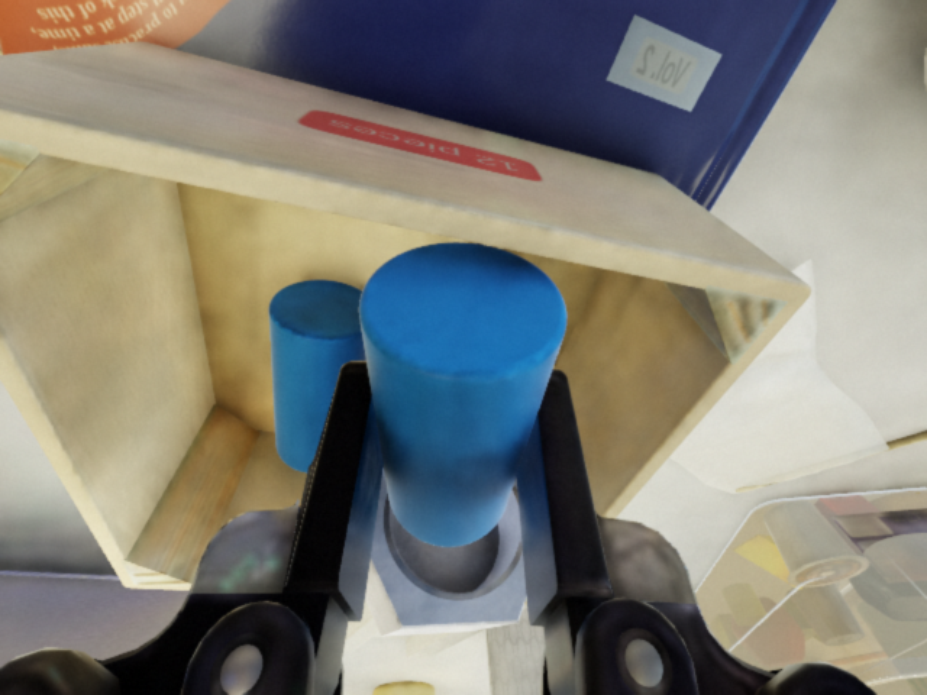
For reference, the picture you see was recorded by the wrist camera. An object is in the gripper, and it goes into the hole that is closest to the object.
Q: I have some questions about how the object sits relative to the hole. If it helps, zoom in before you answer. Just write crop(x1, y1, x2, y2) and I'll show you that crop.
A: crop(280, 90, 820, 630)
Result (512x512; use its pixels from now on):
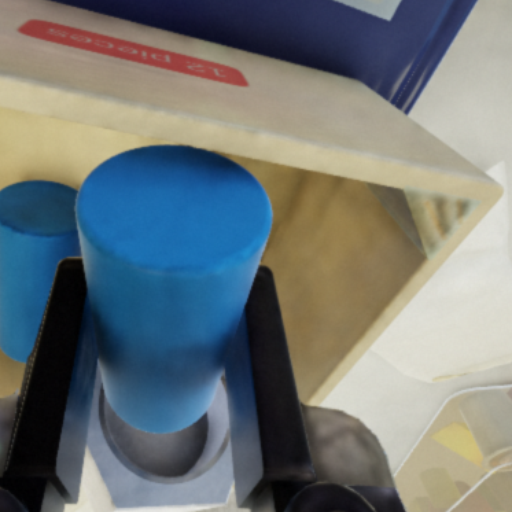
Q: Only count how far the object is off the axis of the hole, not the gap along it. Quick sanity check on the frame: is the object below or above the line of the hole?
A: Above
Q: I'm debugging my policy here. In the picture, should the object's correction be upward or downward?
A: Downward
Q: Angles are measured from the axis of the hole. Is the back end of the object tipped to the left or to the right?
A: left
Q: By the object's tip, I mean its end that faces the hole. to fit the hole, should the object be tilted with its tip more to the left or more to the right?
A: left
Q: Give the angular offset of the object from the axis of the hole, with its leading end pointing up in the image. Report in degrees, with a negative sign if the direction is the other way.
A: -6.9
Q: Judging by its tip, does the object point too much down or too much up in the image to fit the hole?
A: down
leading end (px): (160, 375)
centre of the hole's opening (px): (168, 403)
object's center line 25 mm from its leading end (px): (164, 322)
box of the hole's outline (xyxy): [104, 342, 228, 477]
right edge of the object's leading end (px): (216, 374)
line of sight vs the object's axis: 25.2°
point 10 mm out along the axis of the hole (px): (178, 392)
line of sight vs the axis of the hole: 20.0°
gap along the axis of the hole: 0.78 cm
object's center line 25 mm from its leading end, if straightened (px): (187, 337)
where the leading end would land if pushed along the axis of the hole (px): (154, 384)
